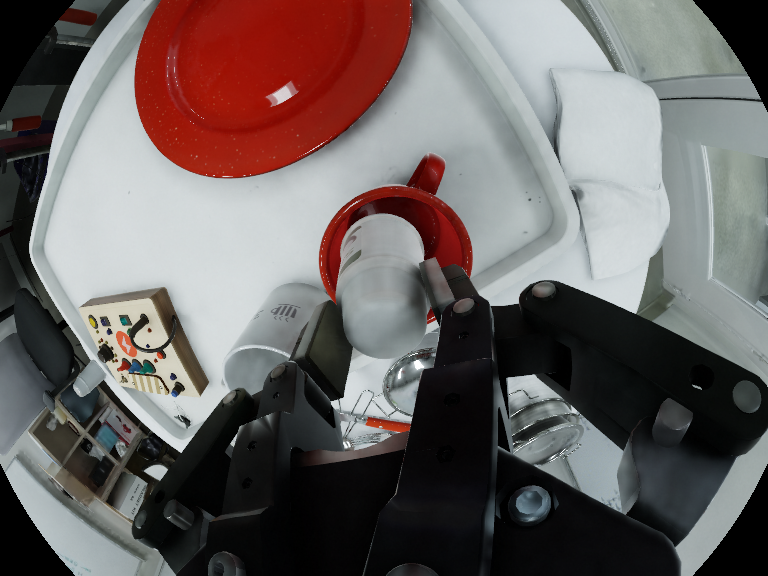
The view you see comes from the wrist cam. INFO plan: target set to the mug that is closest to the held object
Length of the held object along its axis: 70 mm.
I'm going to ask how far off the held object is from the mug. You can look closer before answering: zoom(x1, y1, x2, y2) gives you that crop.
zoom(230, 90, 520, 380)
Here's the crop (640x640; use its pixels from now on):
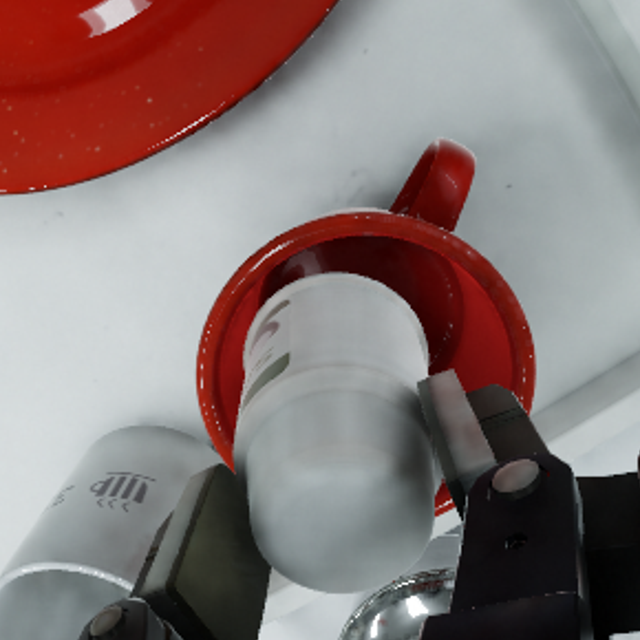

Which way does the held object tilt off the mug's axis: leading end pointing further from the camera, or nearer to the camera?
Nearer

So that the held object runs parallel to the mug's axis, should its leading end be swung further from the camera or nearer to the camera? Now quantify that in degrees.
Further, 4.6 deg

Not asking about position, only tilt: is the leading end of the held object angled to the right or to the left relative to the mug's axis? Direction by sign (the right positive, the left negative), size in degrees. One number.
-1.9

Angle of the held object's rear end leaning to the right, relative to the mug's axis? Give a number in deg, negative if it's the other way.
1.9

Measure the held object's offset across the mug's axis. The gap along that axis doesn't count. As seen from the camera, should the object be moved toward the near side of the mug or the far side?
far

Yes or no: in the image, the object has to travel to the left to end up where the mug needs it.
No
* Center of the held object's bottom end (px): [336, 359]
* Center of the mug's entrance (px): [367, 389]
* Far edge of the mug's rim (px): [367, 523]
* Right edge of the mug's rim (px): [521, 389]
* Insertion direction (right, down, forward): [0.01, -0.43, 0.90]
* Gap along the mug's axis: 5.5 mm
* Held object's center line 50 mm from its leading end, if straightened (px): [330, 448]
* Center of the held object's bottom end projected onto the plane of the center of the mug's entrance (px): [336, 352]
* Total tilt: 5.0 deg
